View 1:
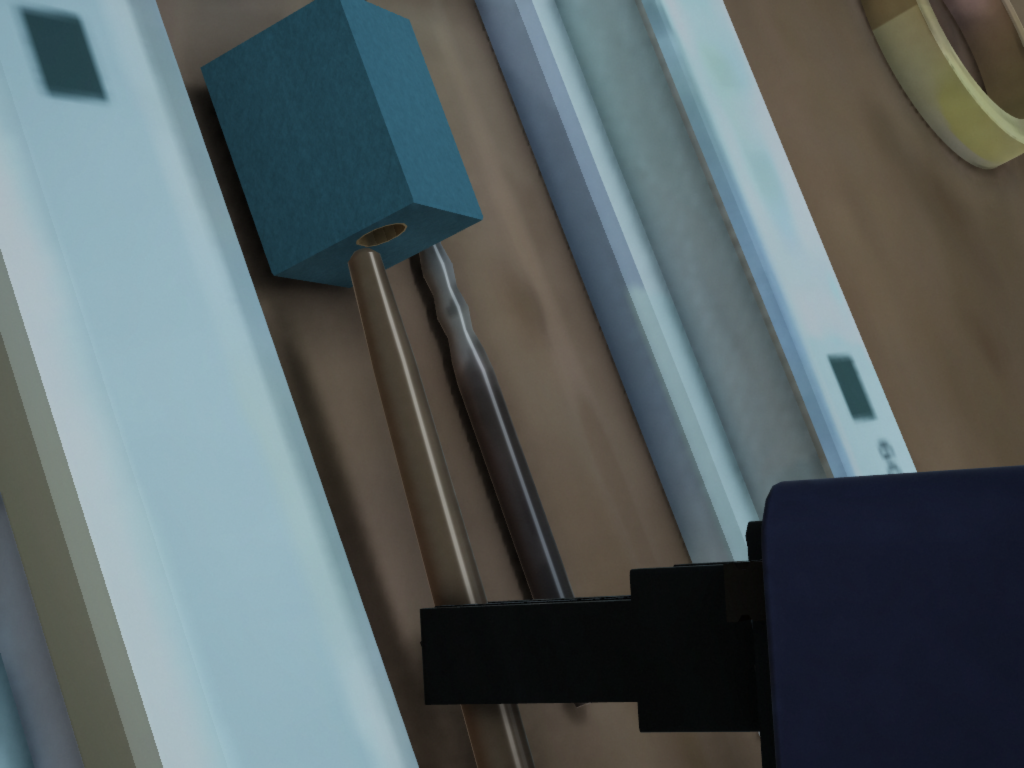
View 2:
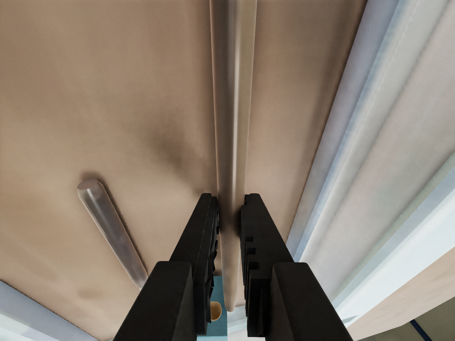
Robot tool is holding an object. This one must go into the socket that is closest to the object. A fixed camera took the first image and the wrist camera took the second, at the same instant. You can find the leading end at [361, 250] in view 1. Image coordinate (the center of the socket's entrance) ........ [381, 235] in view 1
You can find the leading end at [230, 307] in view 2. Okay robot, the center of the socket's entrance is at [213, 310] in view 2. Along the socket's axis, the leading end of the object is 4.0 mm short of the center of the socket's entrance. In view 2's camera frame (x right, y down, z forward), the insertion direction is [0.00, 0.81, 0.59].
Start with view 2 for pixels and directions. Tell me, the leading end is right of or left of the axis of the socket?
right

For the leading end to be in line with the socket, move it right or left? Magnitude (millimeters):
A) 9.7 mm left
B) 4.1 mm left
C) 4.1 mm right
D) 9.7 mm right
A

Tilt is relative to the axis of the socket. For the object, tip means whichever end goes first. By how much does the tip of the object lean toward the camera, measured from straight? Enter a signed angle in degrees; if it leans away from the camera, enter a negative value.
5°

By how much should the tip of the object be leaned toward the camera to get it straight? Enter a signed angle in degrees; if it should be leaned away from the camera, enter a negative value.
-5°

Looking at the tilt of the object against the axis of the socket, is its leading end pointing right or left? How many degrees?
0 deg

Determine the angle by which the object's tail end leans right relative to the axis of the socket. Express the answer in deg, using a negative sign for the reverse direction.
0
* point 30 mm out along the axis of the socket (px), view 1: [437, 389]
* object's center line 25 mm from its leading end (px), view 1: [399, 386]
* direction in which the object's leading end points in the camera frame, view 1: [-0.27, -0.95, 0.17]
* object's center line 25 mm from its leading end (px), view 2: [230, 284]
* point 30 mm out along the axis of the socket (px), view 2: [210, 288]
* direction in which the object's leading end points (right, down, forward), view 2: [0.00, 0.85, 0.52]
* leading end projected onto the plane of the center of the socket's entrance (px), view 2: [229, 309]
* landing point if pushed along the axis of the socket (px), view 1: [354, 229]

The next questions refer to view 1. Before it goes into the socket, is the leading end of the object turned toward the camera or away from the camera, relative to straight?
toward

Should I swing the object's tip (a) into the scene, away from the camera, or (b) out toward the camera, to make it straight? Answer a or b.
a
